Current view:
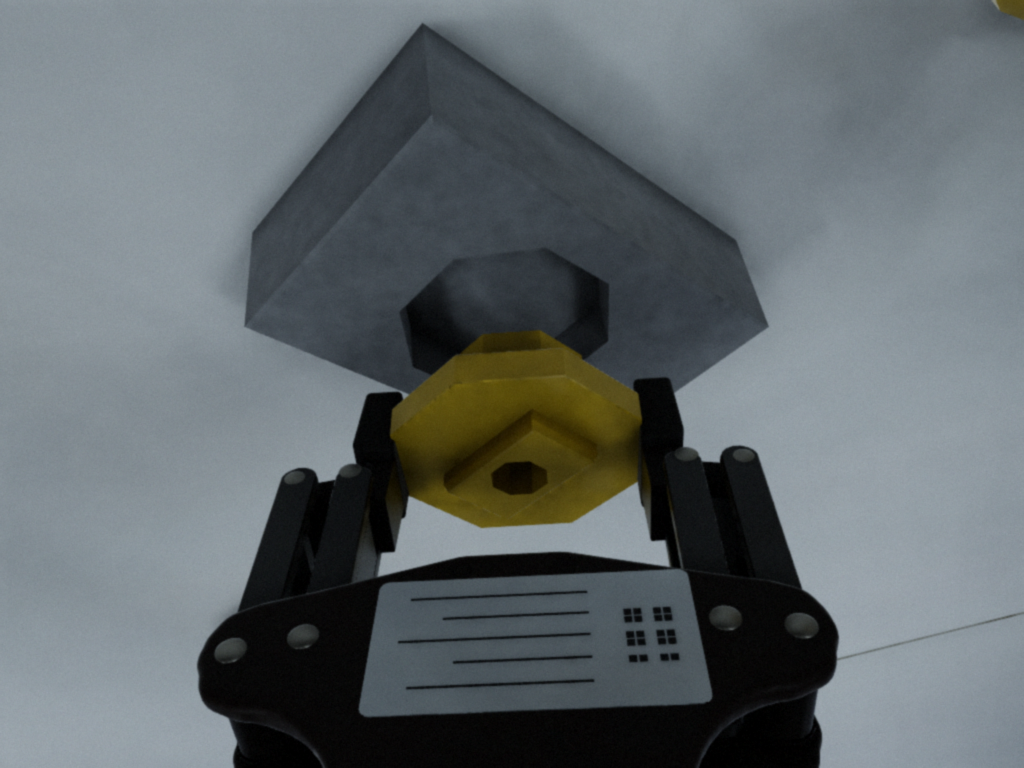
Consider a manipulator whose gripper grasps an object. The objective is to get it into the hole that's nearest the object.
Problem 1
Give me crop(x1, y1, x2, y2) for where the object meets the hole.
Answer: crop(340, 170, 730, 560)
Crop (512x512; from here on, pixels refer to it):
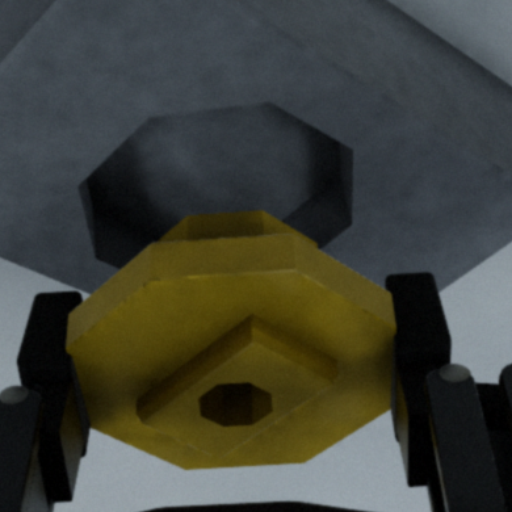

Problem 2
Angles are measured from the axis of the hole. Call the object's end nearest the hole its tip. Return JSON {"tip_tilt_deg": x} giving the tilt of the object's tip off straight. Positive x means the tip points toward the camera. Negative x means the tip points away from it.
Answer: {"tip_tilt_deg": -4}

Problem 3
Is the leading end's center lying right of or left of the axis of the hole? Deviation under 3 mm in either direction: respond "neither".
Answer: neither

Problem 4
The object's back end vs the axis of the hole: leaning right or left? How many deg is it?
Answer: left, 5°

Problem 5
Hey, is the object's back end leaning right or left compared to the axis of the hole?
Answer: left

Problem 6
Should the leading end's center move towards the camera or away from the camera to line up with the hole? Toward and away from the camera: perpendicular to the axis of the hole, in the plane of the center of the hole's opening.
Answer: away

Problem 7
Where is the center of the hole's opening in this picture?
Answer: (220, 206)

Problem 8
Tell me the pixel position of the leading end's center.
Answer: (231, 271)

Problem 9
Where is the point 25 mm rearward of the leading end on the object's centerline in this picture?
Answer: (235, 396)

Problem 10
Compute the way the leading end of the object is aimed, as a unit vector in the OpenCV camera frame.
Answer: [-0.02, -0.75, 0.66]

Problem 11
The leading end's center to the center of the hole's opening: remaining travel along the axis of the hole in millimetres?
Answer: 16.7 mm

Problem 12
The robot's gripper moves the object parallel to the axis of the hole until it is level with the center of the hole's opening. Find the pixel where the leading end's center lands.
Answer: (220, 196)

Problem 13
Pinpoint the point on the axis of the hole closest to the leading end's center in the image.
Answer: (231, 281)
